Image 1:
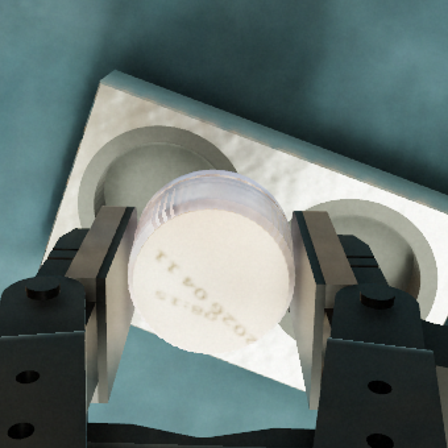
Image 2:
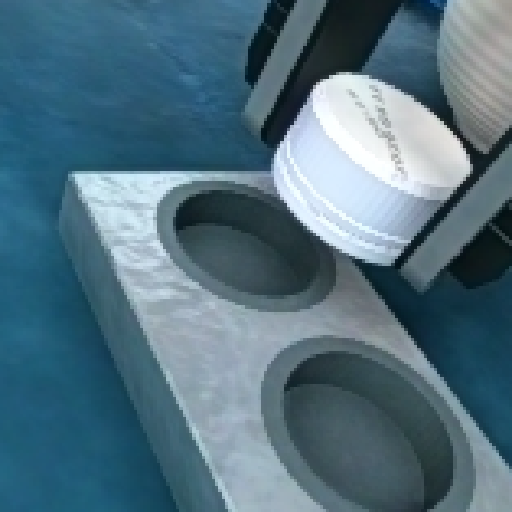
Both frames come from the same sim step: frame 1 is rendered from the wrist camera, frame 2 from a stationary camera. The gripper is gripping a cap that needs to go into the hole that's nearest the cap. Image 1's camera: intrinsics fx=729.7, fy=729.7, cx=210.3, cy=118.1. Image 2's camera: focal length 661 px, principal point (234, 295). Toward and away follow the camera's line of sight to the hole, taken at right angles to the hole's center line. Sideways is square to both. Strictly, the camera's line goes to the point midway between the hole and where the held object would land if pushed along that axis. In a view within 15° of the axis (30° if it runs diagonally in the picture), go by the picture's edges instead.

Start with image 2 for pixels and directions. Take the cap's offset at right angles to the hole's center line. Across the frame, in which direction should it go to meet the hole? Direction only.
left
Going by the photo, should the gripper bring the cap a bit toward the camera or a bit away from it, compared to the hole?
A bit away from the camera, 4.6 mm.
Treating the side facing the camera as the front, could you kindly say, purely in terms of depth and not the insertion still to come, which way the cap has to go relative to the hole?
Toward the back
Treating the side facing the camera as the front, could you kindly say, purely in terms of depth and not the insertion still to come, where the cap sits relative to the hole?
In front of it
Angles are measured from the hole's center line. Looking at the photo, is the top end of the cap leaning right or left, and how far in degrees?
Right, 5°
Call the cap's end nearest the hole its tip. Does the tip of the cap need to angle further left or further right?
Further right
